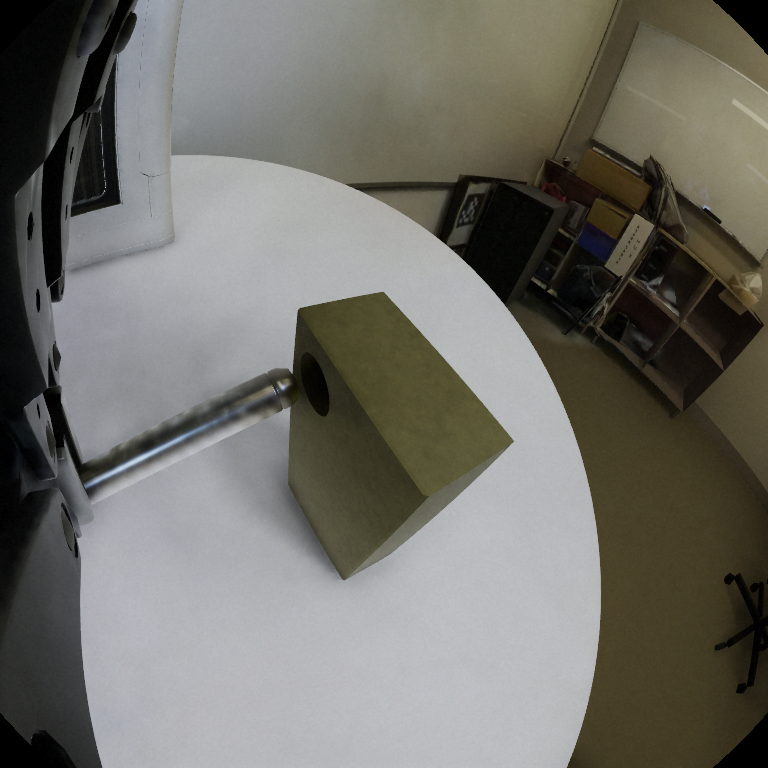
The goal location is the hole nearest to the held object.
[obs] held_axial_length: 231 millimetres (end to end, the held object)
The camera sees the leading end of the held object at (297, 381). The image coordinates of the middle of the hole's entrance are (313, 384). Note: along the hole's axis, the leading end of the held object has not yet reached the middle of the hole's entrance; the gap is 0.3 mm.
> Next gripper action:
Tilt the held object's tail end 5 degrees up in the image and 8 degrees closer to the camera, pivoting on its leading end. Shift the held object 2.1 mm down in the image and 10.6 mm closer to the camera. Then push it straight in.
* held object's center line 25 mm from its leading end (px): (209, 418)
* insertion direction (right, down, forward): [0.81, -0.29, 0.51]
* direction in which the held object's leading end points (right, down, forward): [0.84, -0.38, 0.38]
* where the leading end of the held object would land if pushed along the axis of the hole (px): (298, 380)
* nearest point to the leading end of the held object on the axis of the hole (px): (312, 385)
